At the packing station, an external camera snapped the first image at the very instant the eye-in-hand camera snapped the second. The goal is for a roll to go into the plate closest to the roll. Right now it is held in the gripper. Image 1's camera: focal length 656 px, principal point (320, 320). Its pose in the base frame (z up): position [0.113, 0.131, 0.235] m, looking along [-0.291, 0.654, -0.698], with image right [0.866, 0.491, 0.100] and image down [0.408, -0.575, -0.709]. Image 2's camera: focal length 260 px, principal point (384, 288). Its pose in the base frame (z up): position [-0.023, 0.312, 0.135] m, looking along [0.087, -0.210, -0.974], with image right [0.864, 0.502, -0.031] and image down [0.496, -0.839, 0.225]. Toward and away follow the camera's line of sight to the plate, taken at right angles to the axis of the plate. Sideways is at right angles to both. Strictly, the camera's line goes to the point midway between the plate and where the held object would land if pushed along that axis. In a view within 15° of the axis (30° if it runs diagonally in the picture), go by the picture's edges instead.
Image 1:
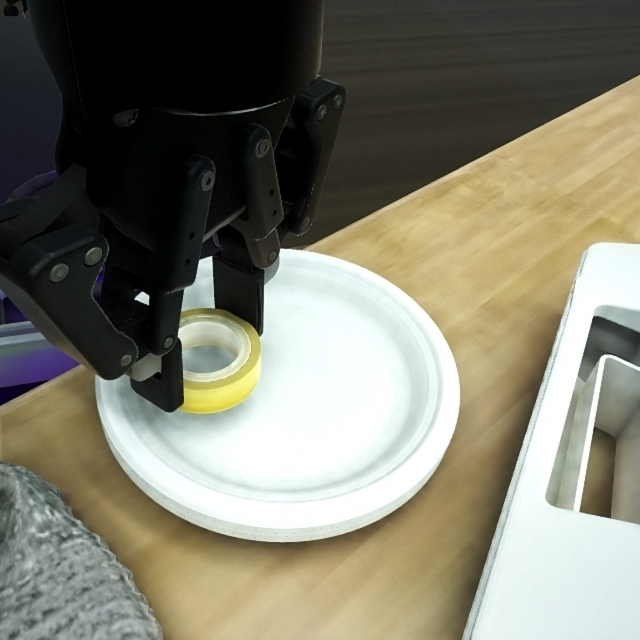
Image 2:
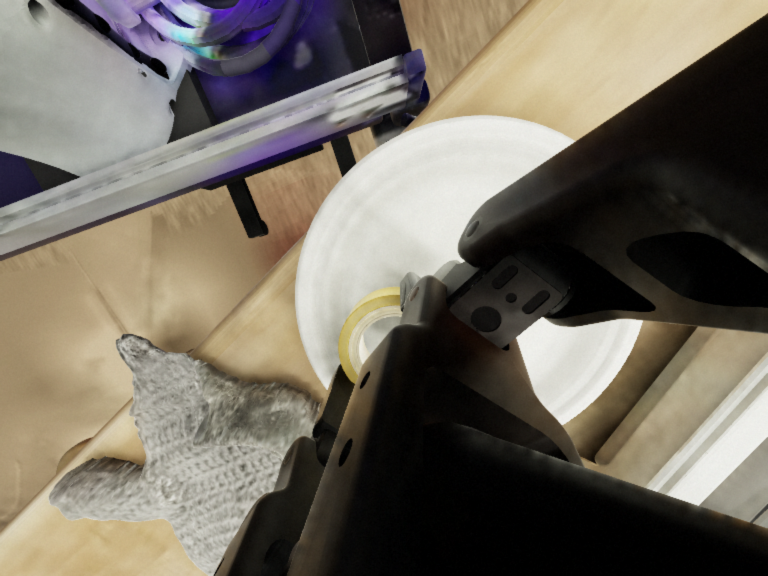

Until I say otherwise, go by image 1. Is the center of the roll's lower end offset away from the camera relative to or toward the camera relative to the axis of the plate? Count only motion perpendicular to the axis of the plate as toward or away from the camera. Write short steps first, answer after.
Image 1: leading end at (205, 370), plate at (283, 357)
Image 2: leading end at (395, 336), plate at (468, 311)
Let g be the gap along the axis, d the offset away from image 1's camera, and s the offset to the right in image 1
s ≈ -32.2 mm
In image 1 it looks -8.3 mm out along the axis: 0.67 g + 0.74 d + 0.06 s = -8.3
In image 2 it looks -11.9 mm out along the axis: 0.41 g - 0.69 d + 0.59 s = -11.9
Solving: g = 1.1 mm, d = -9.6 mm
=> toward
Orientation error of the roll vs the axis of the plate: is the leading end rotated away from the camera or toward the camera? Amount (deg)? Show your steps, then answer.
Leading end at (205, 370)
10 mm back along its center line: (204, 354)
If it were straight, that would be at (204, 354)
The difference has a component of 0.2 px away from the camera
At about 1.86 px/mm, that's 0.2 / 1.86 = 0.1 mm
Its rear end leans asin(0.1 / 10) = 1° that way, so its leading end points toward the camera
=> 1° toward
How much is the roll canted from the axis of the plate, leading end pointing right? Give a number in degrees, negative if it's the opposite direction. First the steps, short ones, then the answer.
Leading end at (205, 370)
10 mm back along its center line: (204, 354)
If it were straight, that would be at (204, 354)
The difference has a component of 0.2 px left
At about 2.53 px/mm, that's 0.2 / 2.53 = 0.1 mm
Its rear end leans asin(0.1 / 10) = 1° that way, so its leading end points right
=> 1
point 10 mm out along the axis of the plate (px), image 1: (284, 341)
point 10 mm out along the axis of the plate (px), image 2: (475, 319)
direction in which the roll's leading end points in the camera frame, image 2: [0.04, -0.22, 0.98]
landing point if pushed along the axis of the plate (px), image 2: (395, 335)
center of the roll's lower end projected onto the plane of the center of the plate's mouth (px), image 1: (205, 372)
